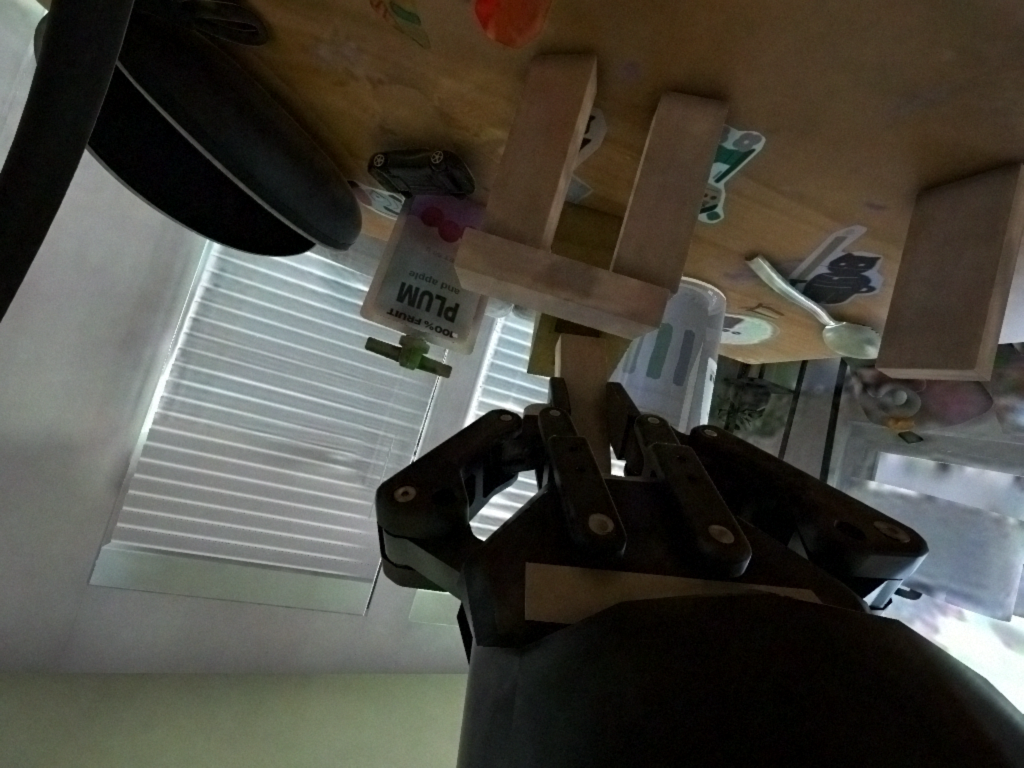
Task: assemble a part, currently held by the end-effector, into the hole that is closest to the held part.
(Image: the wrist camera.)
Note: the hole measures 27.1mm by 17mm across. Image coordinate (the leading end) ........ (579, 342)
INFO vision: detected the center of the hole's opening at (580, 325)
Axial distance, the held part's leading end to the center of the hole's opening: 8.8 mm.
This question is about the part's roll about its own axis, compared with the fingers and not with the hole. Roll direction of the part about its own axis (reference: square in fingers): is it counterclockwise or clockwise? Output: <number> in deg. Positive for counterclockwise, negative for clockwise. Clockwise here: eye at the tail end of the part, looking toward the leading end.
-5

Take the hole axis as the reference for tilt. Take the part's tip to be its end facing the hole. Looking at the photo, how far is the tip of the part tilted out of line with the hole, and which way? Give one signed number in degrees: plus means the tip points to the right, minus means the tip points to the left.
-2°

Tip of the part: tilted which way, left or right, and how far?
2° to the left

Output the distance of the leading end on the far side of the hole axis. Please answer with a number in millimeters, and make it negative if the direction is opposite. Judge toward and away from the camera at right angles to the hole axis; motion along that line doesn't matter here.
4

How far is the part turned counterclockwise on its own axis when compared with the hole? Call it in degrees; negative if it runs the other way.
-1

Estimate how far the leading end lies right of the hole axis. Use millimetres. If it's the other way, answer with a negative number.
0

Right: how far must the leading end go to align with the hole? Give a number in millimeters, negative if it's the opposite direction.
0

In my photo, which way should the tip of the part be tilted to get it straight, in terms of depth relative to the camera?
Away from the camera

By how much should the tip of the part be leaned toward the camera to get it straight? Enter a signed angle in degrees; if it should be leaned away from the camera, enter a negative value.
-11°

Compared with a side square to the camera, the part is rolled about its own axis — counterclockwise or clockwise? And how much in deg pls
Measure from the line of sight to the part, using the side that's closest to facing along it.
Clockwise, 16 deg

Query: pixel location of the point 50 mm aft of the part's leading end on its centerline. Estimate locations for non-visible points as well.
(580, 428)

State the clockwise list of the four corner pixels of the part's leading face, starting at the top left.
(561, 332), (606, 338), (597, 351), (555, 346)

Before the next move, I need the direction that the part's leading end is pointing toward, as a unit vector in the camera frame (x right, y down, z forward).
[0.08, -0.90, 0.42]

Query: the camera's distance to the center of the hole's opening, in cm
19.6 cm

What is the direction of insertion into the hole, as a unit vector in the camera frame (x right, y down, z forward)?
[0.14, -0.81, 0.57]

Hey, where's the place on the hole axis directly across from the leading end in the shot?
(579, 336)

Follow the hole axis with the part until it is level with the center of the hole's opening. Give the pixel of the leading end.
(580, 331)

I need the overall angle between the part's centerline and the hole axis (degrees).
11 deg
